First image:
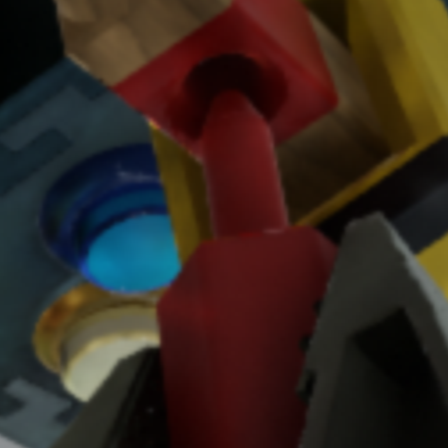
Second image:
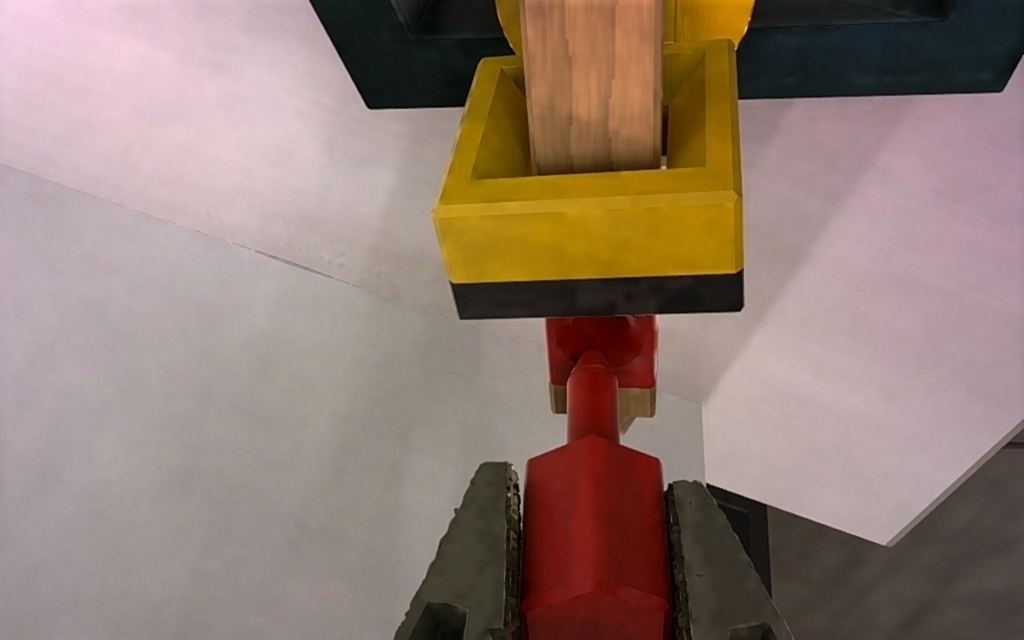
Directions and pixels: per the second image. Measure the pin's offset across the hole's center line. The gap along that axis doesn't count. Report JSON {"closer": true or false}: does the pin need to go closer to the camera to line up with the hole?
{"closer": true}
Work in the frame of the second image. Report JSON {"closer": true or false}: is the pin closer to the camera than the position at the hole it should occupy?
{"closer": false}
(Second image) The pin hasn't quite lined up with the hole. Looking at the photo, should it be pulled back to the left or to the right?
It should be pulled back to the right.
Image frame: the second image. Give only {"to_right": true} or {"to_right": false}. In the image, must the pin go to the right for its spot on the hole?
{"to_right": true}
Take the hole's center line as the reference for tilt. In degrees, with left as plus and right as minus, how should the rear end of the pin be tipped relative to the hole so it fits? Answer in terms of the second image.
+4.9°
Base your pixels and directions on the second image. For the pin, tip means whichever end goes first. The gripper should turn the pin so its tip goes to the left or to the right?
So the tip goes to the right.
